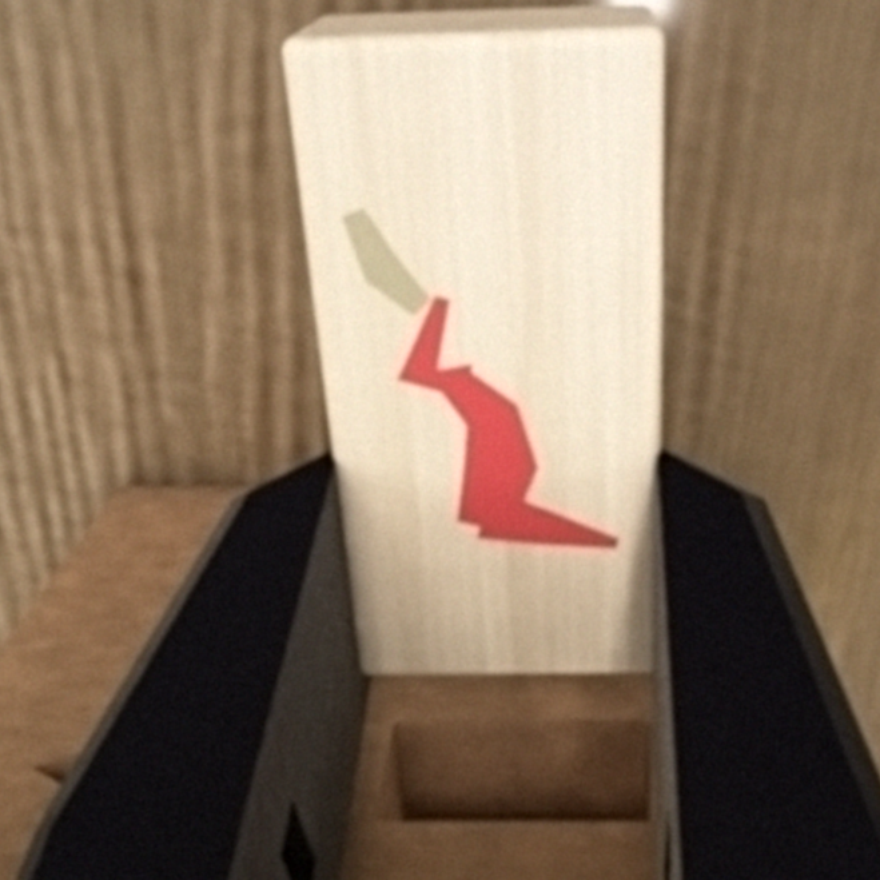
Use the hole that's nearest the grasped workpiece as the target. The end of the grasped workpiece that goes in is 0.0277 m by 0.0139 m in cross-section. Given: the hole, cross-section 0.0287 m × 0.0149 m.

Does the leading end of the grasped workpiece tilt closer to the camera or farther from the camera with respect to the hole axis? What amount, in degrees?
Farther, 1°
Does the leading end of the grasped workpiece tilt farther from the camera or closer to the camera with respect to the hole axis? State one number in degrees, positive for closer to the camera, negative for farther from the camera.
-1
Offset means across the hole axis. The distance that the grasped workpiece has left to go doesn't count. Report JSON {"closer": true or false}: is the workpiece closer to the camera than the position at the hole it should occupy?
{"closer": true}
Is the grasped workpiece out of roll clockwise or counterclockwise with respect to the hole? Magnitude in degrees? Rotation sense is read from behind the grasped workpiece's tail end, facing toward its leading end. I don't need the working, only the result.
0°
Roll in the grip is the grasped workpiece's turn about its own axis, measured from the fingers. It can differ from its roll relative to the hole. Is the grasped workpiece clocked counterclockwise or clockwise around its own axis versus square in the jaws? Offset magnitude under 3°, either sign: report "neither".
neither
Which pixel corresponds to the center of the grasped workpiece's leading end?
(512, 631)
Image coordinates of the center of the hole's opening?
(519, 767)
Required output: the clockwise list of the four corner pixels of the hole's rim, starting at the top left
(394, 719), (650, 719), (660, 821), (373, 821)
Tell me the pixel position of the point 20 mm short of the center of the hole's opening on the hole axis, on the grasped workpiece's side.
(513, 610)
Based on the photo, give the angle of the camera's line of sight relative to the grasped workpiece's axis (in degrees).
53°
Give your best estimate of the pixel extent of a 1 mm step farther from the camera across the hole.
6.8
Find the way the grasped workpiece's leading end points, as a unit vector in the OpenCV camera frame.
[0.04, 0.91, 0.41]
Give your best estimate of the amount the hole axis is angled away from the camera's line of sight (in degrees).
47°
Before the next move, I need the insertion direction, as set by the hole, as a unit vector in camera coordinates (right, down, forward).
[0.02, 0.92, 0.40]
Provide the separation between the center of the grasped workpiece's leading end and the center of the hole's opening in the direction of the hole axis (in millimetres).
18.9 mm
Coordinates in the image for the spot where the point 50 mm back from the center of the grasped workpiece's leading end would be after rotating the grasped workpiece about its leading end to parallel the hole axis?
(491, 116)
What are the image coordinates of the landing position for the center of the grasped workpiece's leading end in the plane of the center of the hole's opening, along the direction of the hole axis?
(518, 780)
